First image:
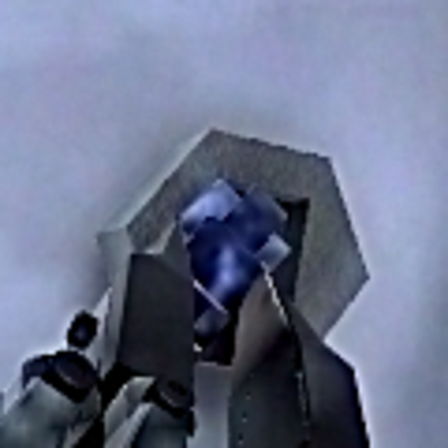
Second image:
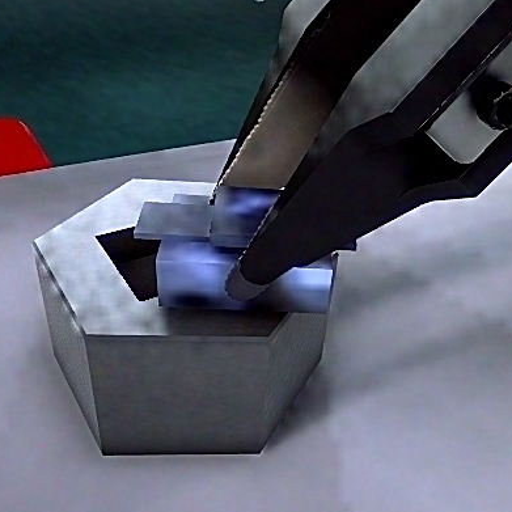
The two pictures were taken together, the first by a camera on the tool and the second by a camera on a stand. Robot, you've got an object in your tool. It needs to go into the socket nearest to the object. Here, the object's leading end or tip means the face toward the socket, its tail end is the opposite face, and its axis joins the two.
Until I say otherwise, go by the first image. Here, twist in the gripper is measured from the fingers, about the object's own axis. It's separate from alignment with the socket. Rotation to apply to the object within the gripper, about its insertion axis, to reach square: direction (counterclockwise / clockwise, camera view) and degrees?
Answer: counterclockwise, 17°

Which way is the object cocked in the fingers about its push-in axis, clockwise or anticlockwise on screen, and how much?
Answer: clockwise, 17°

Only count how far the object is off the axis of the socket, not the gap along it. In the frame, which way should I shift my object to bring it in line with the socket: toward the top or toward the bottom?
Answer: top

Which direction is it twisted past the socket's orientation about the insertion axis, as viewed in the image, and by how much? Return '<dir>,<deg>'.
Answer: clockwise,33

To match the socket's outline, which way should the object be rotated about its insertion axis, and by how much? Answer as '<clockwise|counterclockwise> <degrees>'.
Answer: counterclockwise 33

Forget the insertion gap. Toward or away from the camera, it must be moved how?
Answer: Away from the camera
